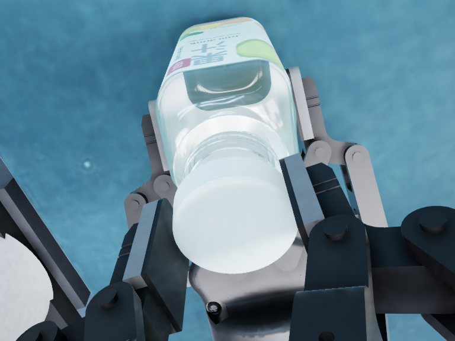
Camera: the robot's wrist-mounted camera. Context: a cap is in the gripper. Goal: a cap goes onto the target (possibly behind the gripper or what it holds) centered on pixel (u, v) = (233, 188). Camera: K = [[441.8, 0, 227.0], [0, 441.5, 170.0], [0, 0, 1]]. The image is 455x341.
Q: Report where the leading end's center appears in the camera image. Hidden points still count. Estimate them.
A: (233, 207)
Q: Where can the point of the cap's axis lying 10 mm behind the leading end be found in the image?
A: (235, 227)
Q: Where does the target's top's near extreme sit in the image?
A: (230, 146)
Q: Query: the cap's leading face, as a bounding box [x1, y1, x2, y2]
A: [173, 156, 293, 250]
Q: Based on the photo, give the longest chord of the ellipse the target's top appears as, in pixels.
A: 93
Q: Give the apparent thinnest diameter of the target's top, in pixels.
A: 79
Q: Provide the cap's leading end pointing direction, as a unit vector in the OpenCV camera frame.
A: [-0.05, -0.55, 0.83]
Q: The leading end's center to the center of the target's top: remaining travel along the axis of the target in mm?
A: 11.4 mm
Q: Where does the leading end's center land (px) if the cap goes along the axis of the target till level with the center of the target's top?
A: (232, 189)
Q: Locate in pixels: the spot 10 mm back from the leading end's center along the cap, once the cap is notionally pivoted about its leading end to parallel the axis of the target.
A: (234, 224)
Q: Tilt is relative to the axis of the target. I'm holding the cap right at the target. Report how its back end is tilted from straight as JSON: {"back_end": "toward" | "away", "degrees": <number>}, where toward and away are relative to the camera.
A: {"back_end": "away", "degrees": 6}
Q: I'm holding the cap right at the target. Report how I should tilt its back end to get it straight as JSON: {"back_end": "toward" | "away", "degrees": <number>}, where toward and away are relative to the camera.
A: {"back_end": "toward", "degrees": 6}
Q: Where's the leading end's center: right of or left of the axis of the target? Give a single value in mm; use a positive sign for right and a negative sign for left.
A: -0.1
